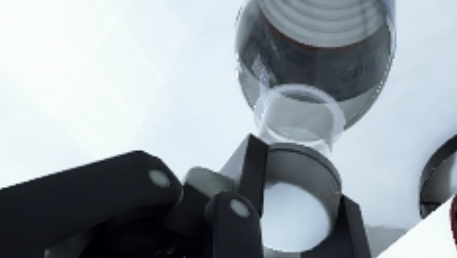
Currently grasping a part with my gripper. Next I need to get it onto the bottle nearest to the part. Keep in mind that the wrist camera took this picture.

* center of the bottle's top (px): [298, 121]
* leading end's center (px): [292, 181]
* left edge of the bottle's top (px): [252, 112]
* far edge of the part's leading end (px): [284, 215]
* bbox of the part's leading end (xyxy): [243, 141, 342, 217]
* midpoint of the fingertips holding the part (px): [285, 192]
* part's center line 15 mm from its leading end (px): [281, 218]
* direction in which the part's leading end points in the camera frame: [0.19, -0.52, 0.83]
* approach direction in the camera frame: [0.15, -0.64, 0.76]
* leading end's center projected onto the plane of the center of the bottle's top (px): [304, 114]
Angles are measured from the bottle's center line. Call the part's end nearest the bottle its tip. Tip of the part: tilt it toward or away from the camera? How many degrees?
Toward, 7°
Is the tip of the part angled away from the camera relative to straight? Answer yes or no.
yes
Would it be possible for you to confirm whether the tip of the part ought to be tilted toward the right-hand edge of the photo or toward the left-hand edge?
It ought to be tilted toward the left-hand edge.
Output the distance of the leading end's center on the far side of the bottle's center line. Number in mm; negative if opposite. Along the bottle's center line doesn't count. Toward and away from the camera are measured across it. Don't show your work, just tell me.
-4.1
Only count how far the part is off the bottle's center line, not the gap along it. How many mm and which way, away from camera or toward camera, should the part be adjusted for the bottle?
4.1 mm away from the camera.
